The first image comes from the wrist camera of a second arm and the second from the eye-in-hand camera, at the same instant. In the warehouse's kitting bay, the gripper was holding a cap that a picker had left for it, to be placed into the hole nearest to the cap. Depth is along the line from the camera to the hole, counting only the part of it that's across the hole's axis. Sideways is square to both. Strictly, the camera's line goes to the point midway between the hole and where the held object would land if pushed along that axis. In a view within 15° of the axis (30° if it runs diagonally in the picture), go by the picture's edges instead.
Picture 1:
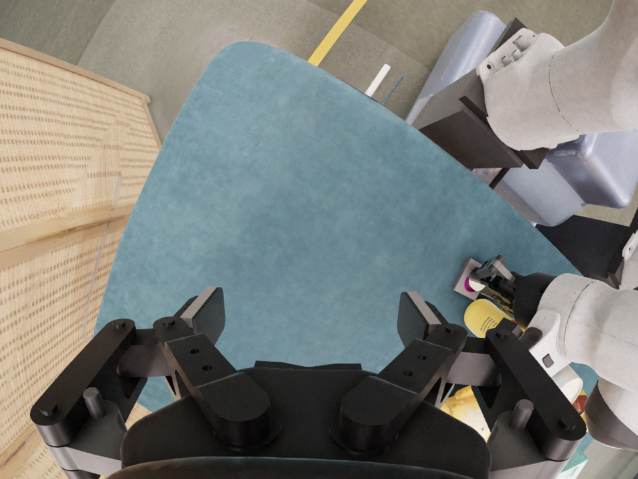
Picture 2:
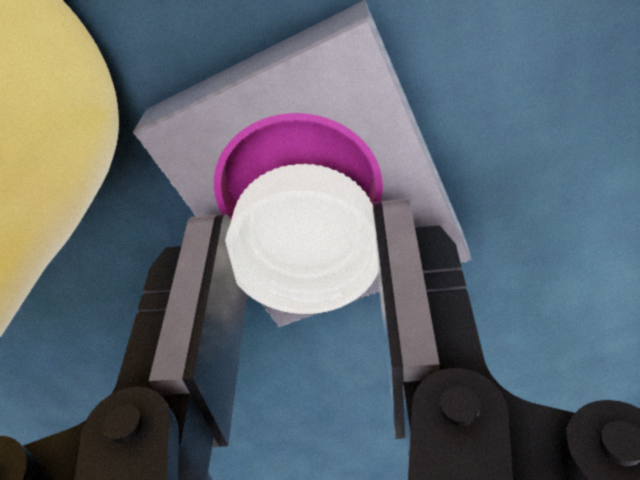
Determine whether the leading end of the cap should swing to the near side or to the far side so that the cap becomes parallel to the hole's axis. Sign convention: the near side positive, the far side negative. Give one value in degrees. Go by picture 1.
-1

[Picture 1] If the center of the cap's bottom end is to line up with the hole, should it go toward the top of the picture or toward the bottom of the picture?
Down

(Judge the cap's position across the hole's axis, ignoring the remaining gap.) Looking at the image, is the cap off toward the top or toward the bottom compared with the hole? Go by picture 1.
It's off toward the top of the image.

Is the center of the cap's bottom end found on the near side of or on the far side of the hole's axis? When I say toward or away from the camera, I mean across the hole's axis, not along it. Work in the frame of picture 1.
Far side

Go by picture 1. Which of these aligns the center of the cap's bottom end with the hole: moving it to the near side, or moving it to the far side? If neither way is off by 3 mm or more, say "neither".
neither

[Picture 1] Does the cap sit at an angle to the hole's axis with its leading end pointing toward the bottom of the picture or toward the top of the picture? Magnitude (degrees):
0°
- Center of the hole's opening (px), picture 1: (473, 282)
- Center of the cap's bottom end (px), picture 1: (476, 279)
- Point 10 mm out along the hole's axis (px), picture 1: (476, 284)
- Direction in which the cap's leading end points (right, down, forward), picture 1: [-0.02, -0.20, 0.98]
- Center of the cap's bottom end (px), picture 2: (305, 224)
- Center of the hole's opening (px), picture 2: (298, 191)
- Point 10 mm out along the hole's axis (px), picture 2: (296, 220)
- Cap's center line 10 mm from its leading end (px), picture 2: (303, 254)
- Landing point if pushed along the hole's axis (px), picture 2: (305, 218)
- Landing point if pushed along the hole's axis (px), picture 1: (475, 279)

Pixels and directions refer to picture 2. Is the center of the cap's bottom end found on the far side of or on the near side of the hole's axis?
Far side
